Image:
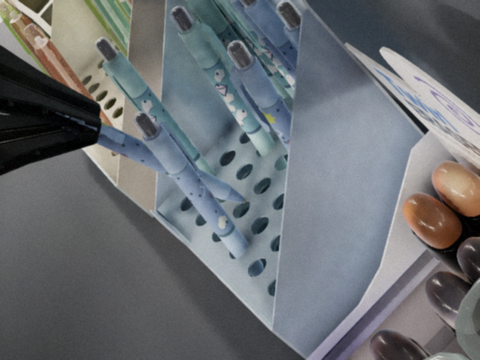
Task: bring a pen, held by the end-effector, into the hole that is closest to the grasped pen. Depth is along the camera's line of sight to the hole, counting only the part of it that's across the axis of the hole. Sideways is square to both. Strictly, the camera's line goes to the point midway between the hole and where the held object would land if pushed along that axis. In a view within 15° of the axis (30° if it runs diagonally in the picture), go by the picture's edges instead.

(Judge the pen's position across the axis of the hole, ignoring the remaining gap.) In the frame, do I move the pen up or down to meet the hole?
down

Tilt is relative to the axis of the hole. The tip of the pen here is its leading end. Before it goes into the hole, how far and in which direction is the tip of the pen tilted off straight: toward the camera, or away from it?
2° toward the camera

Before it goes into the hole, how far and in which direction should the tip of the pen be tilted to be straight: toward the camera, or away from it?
2° away from the camera

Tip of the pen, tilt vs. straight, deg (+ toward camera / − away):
2°

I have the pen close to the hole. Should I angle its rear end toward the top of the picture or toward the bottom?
Top
